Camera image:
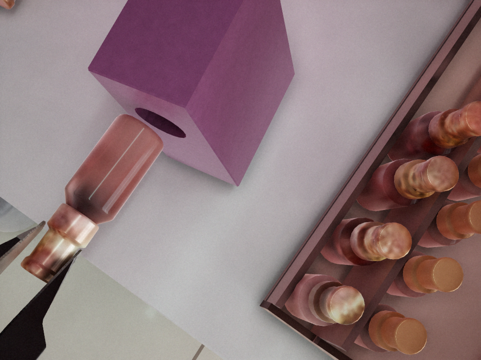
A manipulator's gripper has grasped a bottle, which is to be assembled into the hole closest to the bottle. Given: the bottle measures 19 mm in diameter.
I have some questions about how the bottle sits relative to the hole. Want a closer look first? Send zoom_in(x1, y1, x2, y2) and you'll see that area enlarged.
zoom_in(0, 40, 280, 320)
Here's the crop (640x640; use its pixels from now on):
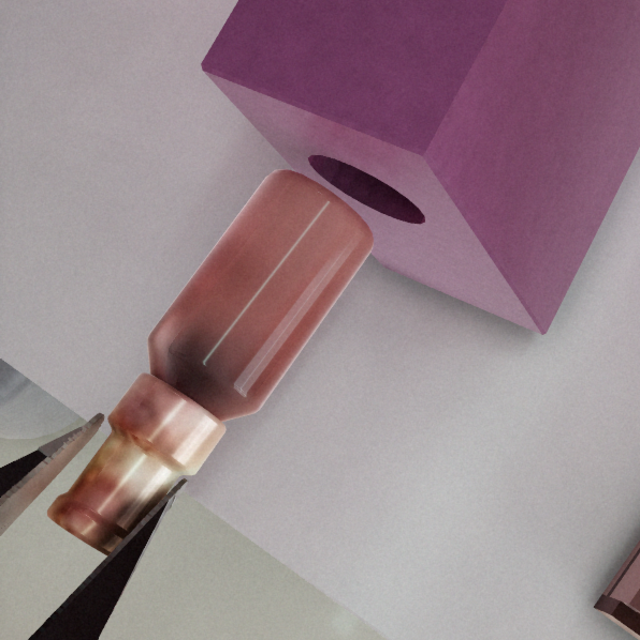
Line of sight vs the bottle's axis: 76°
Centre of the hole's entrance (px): (367, 190)

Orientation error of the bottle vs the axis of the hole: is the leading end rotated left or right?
Right
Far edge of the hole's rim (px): (359, 202)

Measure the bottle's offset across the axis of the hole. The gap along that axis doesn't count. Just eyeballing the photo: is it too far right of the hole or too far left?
It's too far left.
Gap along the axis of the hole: 5.1 mm

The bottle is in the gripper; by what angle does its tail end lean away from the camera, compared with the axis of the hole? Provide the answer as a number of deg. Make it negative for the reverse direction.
-2

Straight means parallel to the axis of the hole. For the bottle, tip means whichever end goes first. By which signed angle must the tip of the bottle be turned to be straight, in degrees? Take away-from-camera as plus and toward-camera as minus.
-2°
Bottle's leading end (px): (327, 203)

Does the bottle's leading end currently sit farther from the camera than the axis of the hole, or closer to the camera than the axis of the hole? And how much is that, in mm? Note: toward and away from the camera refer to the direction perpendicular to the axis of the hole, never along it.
1.7 mm closer

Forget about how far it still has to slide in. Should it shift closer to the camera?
No
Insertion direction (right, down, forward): [0.44, -0.88, 0.20]
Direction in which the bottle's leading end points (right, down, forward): [0.52, -0.81, 0.26]
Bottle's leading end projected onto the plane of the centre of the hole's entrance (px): (343, 174)
